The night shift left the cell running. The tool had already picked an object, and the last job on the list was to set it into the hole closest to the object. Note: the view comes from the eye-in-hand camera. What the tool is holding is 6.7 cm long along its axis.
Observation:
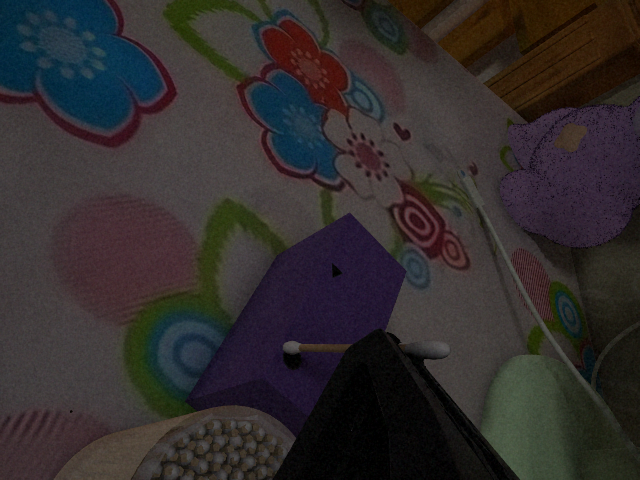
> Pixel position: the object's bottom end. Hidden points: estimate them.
[285, 347]

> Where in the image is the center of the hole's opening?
[292, 358]

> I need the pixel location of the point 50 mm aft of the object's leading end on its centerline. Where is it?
[393, 349]

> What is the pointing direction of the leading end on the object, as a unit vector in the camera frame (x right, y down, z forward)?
[-0.56, 0.16, 0.81]

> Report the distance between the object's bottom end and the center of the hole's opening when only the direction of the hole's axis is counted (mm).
5 mm

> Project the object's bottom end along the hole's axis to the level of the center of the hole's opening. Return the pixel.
[276, 350]

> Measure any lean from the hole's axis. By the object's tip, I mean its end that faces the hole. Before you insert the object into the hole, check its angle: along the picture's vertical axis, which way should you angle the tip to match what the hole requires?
Down

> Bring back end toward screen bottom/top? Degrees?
Toward screen top, 10°

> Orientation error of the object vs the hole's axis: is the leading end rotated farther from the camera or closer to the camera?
Farther

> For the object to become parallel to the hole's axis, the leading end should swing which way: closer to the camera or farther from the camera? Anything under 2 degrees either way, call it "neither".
Closer

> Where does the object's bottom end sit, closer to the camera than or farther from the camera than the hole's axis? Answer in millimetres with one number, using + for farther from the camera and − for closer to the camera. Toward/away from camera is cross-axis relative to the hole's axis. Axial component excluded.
-5
